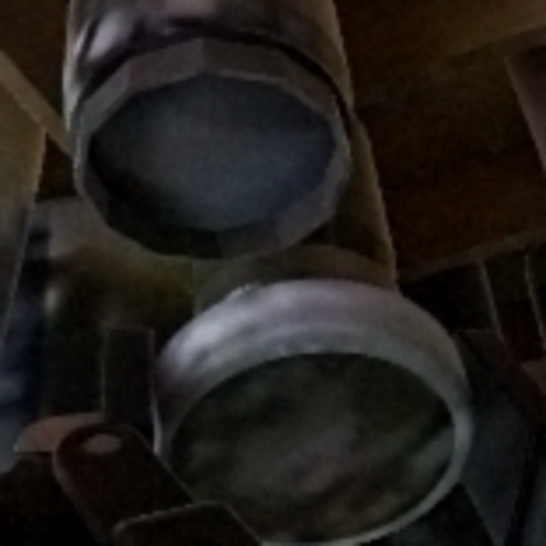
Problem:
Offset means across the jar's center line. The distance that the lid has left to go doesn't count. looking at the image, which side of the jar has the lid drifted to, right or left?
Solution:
right

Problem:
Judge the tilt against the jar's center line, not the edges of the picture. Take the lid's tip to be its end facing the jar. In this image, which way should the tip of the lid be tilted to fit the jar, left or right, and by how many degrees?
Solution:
Right, 2 degrees

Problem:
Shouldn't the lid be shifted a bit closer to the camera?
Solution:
Yes

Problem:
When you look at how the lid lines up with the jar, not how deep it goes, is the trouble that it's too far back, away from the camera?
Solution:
Yes

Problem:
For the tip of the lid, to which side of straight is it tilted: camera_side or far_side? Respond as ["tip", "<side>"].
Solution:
["tip", "far_side"]
